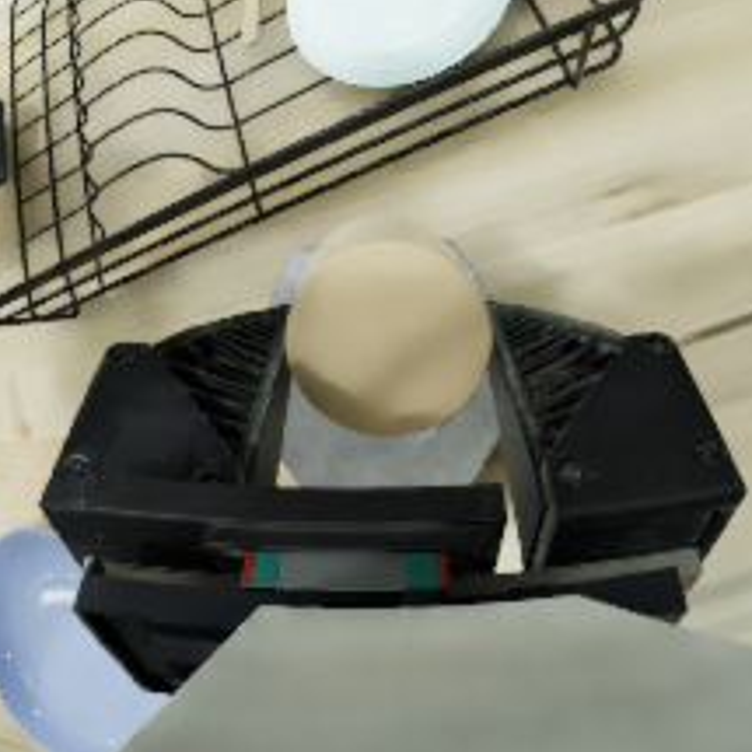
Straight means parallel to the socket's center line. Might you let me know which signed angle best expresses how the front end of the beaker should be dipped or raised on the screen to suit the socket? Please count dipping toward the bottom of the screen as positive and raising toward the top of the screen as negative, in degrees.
+8.5°
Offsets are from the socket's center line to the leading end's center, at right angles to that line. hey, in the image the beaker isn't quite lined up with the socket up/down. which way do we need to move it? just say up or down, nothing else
down
